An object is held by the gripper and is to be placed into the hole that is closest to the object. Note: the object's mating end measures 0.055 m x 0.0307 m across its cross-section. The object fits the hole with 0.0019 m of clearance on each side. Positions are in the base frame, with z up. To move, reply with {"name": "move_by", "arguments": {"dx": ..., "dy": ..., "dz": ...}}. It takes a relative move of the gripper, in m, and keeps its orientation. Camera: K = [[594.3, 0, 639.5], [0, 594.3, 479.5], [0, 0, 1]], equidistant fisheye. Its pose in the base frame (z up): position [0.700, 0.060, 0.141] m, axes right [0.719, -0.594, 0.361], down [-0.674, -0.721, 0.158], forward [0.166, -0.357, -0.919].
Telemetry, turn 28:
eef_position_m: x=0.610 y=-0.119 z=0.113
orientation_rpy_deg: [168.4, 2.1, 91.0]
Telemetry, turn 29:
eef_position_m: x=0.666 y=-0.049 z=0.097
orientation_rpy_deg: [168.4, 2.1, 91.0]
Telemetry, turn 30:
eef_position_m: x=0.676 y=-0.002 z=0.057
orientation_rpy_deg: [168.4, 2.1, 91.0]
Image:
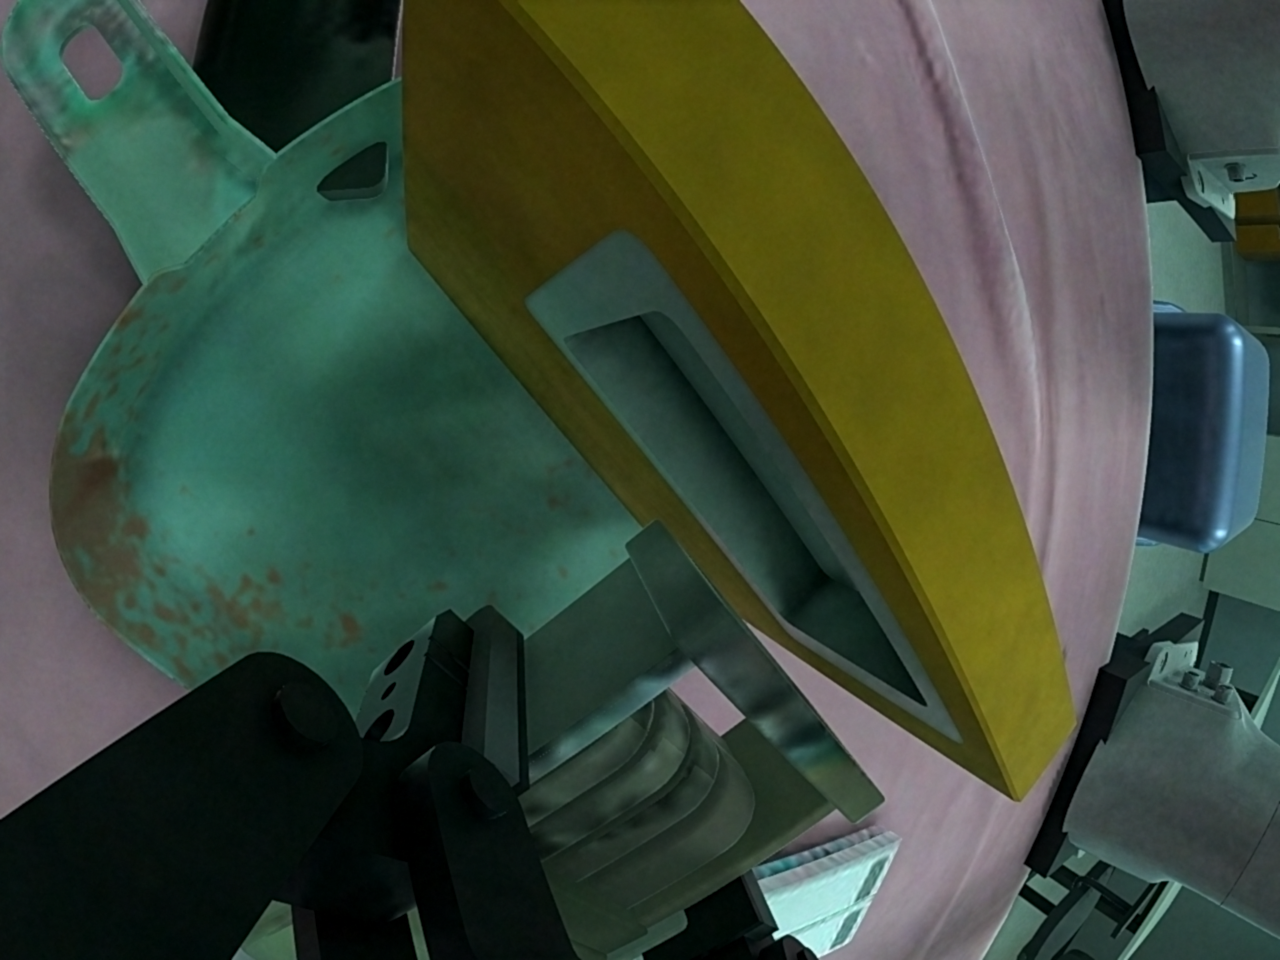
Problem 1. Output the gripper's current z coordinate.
0.057
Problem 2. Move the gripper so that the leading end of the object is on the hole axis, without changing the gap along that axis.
{"name": "move_by", "arguments": {"dx": 0.000, "dy": 0.029, "dz": 0.009}}
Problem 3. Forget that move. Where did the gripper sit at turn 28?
x=0.610 y=-0.119 z=0.113
